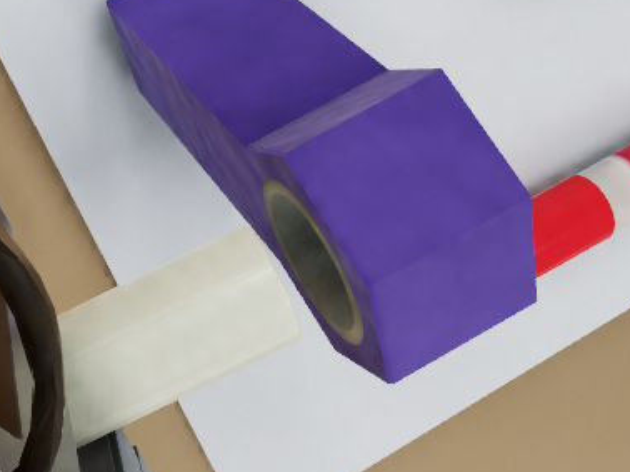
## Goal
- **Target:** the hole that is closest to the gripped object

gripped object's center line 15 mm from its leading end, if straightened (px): [164, 342]
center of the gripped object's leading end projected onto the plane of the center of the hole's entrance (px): [334, 247]
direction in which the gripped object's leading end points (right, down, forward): [0.90, -0.44, 0.04]
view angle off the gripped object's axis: 83 degrees
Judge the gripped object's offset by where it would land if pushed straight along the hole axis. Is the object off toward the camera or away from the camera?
toward the camera
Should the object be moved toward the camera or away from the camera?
away from the camera
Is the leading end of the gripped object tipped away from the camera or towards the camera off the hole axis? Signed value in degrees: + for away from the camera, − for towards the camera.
-4
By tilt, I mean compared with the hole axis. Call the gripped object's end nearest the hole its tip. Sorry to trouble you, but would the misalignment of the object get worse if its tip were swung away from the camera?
No
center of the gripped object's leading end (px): [273, 281]
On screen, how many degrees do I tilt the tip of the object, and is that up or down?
3°, up
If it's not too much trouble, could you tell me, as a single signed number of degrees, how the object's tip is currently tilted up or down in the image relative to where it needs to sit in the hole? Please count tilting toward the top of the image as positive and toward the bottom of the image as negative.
-3°
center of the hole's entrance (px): [311, 262]
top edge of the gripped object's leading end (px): [245, 224]
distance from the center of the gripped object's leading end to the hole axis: 14.2 mm
